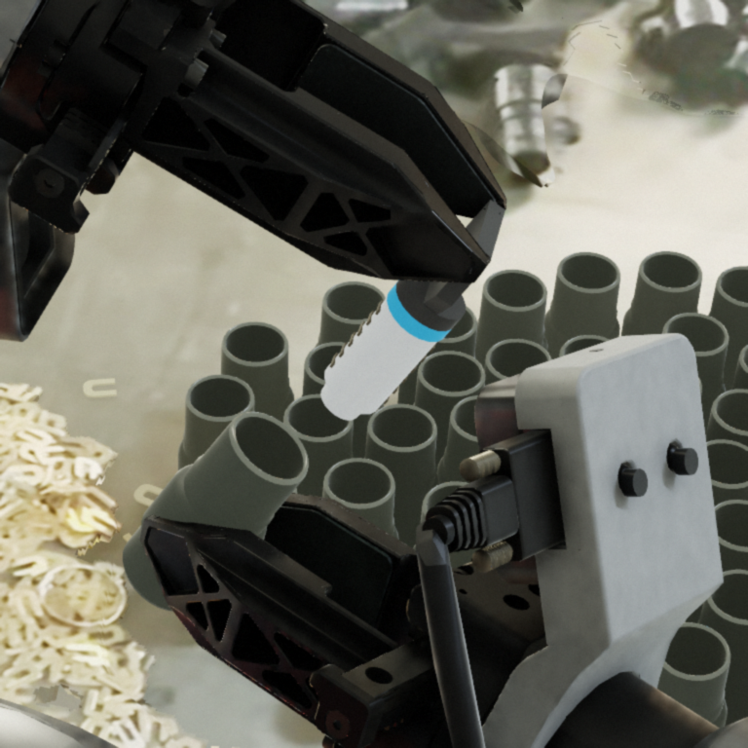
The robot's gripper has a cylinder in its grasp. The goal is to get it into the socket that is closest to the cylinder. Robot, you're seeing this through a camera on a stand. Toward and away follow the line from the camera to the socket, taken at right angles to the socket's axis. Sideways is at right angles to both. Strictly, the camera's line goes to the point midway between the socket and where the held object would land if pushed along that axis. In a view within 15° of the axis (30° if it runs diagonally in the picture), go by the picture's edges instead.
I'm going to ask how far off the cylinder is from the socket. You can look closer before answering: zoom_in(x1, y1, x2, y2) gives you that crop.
zoom_in(170, 200, 500, 530)
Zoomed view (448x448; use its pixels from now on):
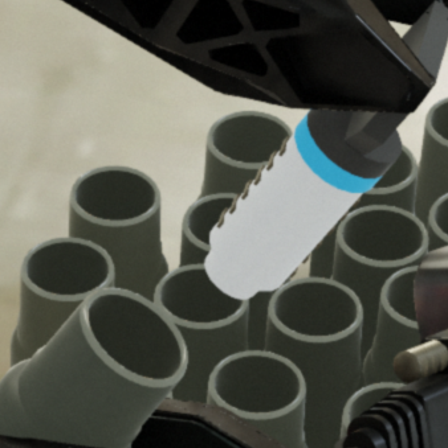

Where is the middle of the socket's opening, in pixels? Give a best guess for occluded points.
(136, 334)

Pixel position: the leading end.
(230, 275)

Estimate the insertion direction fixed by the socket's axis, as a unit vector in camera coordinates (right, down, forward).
[-0.54, 0.64, 0.55]

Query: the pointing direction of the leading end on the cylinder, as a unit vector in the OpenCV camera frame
[-0.55, 0.63, 0.54]

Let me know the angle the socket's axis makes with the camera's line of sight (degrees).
53.9

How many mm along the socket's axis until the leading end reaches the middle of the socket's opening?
20.4 mm

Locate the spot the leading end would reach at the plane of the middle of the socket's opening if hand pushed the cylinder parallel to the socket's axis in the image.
(164, 352)

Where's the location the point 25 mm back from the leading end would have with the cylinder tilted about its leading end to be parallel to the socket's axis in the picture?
(314, 177)

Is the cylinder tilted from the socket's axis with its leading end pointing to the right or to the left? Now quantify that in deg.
0.5° left

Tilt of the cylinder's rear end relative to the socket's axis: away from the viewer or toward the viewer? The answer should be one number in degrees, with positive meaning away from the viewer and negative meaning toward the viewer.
0.4

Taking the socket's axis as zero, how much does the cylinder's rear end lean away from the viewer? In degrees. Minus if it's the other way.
0.4
